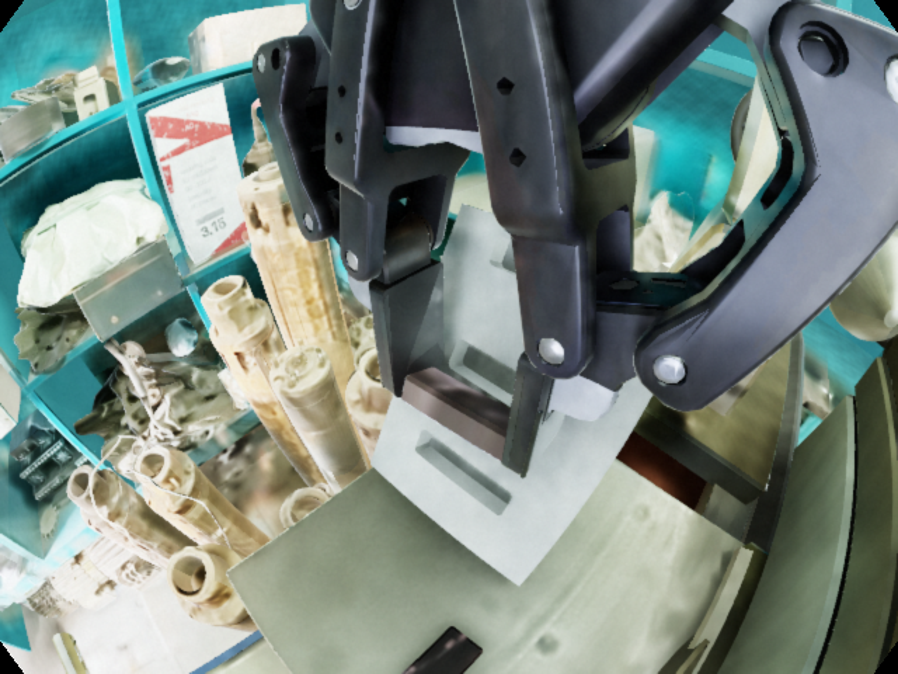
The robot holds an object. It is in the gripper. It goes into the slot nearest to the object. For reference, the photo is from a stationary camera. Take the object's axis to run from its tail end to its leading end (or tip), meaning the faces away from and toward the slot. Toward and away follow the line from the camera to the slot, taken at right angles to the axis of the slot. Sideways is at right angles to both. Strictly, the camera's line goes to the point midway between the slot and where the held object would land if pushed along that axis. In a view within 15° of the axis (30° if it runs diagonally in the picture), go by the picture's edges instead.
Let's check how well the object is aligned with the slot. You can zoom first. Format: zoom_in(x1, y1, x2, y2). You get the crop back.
zoom_in(380, 260, 630, 510)
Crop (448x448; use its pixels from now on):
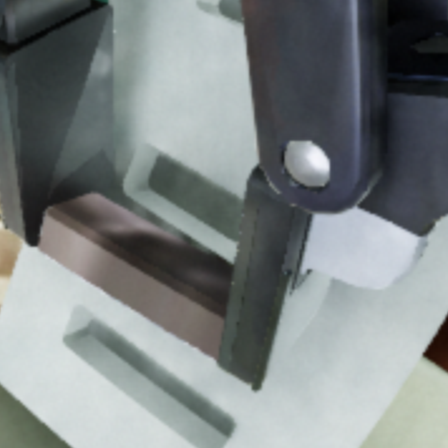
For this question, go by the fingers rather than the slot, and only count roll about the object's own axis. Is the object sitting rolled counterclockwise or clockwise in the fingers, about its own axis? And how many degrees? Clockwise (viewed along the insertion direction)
counterclockwise, 1°
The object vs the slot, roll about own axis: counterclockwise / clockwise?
counterclockwise
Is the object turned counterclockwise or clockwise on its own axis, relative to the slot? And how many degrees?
counterclockwise, 4°
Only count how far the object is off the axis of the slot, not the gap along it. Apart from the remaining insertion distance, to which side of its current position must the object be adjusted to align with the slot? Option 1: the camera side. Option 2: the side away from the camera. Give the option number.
1
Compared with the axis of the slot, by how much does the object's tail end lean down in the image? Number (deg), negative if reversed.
3
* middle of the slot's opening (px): (219, 220)
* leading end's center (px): (174, 259)
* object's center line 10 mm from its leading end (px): (141, 275)
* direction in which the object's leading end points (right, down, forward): [0.57, -0.11, 0.81]
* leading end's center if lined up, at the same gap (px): (203, 226)
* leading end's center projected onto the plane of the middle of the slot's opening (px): (191, 252)
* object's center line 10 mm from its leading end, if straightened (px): (141, 271)
